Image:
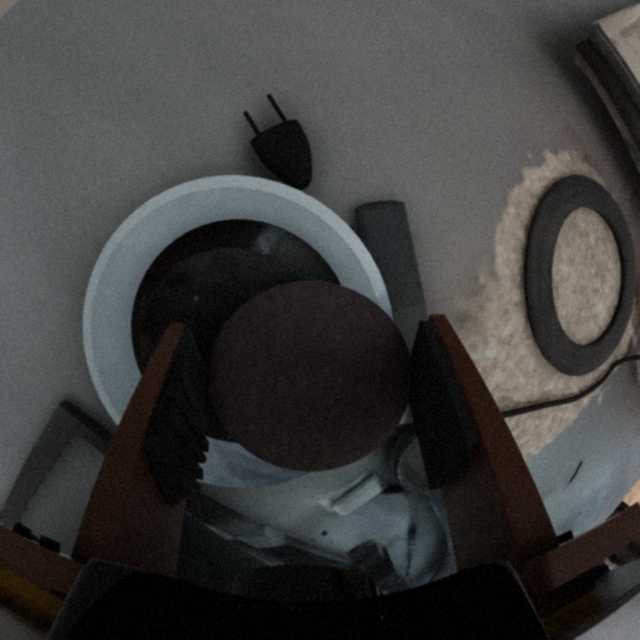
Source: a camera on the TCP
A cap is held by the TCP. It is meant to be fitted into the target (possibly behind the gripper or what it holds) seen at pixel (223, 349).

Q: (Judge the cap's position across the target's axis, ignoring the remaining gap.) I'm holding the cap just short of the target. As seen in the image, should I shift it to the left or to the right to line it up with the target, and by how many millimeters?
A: To the left, 28.1 mm

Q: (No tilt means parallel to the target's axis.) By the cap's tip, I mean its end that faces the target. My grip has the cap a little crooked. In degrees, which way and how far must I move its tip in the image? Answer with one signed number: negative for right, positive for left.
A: 3.5°

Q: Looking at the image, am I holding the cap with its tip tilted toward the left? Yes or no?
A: No
